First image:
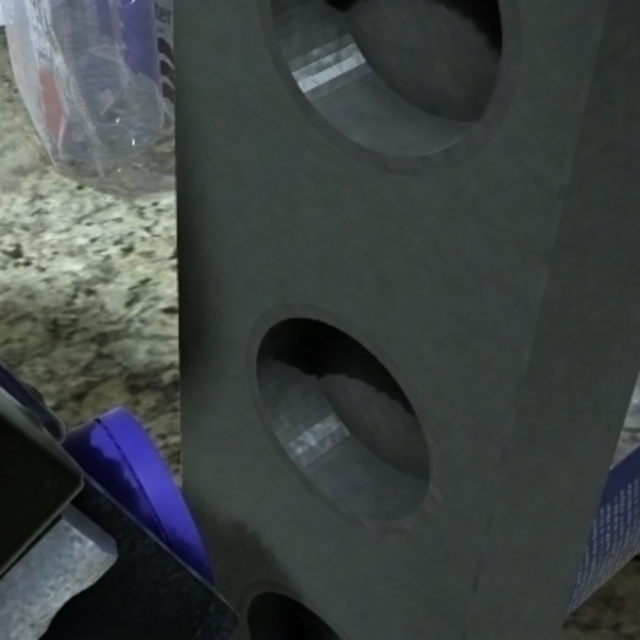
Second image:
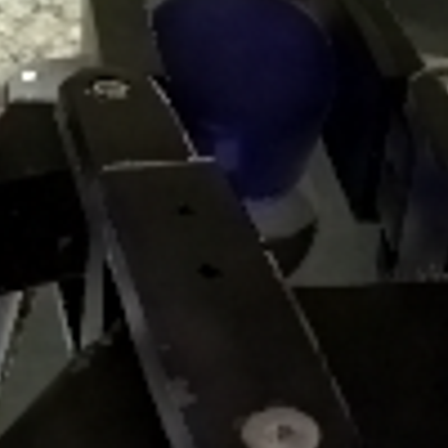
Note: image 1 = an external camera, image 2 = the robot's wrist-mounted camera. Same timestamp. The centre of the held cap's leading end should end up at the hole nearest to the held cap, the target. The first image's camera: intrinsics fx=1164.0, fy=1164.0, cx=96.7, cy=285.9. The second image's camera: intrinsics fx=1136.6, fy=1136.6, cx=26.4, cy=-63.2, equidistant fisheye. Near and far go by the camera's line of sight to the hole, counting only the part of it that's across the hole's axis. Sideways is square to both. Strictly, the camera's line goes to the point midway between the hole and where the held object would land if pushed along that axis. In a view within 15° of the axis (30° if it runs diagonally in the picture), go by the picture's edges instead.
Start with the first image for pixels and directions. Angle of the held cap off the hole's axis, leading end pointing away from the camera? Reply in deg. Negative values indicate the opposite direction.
-17
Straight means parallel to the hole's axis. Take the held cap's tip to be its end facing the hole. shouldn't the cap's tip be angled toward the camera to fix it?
no
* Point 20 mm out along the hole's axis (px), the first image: (242, 485)
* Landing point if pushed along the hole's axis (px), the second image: (240, 228)
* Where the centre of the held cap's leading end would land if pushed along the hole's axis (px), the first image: (317, 398)
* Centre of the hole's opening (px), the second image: (218, 216)
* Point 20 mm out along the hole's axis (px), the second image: (202, 159)
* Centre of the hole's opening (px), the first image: (337, 420)
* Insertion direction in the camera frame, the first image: [0.78, -0.42, 0.47]
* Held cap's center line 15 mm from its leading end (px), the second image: (233, 70)
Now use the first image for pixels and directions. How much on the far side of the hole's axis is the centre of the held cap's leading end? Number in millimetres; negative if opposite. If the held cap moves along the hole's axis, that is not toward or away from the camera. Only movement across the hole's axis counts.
1.0
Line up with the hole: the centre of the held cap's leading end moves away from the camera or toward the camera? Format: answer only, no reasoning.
Toward
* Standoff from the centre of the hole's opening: 31.1 mm
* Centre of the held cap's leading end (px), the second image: (216, 135)
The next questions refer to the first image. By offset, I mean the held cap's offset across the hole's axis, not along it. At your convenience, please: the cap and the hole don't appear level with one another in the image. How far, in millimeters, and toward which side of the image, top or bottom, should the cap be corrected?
Toward the bottom, 4.5 mm
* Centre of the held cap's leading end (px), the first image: (165, 499)
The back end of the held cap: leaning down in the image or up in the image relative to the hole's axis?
Up
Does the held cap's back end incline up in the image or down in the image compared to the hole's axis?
Up
